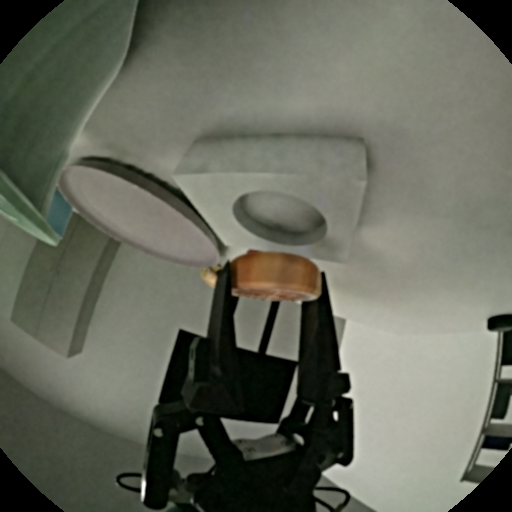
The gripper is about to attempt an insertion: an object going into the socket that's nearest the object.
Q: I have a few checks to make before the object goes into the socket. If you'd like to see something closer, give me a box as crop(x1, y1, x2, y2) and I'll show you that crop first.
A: crop(170, 180, 350, 360)
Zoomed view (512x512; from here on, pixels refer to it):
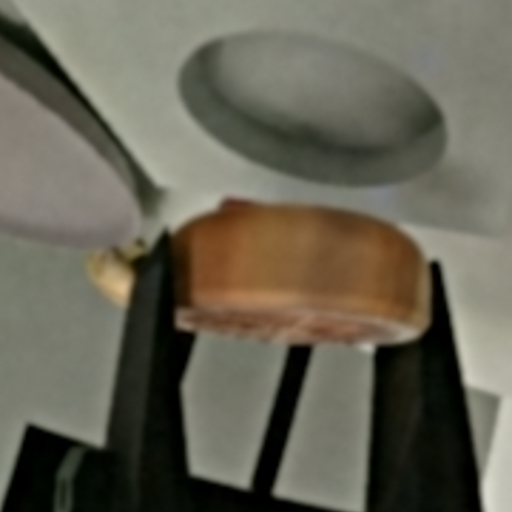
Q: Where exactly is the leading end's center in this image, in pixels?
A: [296, 234]
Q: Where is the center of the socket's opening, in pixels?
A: [309, 121]
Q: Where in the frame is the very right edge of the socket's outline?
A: [441, 159]
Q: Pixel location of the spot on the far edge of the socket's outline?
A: [295, 178]
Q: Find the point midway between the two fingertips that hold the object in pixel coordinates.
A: [295, 239]
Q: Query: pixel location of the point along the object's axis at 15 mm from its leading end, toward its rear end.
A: [292, 304]
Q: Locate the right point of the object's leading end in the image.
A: [407, 243]
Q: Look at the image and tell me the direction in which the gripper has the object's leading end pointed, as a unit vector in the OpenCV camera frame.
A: [0.08, -0.95, 0.30]
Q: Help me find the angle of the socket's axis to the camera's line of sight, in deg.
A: 60
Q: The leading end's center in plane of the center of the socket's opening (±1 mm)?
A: no
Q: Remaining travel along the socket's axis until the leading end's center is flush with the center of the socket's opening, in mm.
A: 23.2 mm
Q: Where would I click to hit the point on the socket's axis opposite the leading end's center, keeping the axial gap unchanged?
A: [282, 218]
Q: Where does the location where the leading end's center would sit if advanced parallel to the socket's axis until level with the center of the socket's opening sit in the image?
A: [321, 141]
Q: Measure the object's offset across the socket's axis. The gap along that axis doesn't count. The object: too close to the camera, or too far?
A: Too far
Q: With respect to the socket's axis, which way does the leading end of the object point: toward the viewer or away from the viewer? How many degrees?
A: 3 deg toward
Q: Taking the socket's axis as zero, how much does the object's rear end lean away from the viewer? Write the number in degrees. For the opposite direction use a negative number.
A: 3
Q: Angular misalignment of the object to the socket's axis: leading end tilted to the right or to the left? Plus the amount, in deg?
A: 11 deg left
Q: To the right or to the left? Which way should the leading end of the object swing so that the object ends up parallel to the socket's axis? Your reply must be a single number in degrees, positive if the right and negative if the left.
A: 11
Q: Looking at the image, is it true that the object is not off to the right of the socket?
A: No
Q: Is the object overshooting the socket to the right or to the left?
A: right
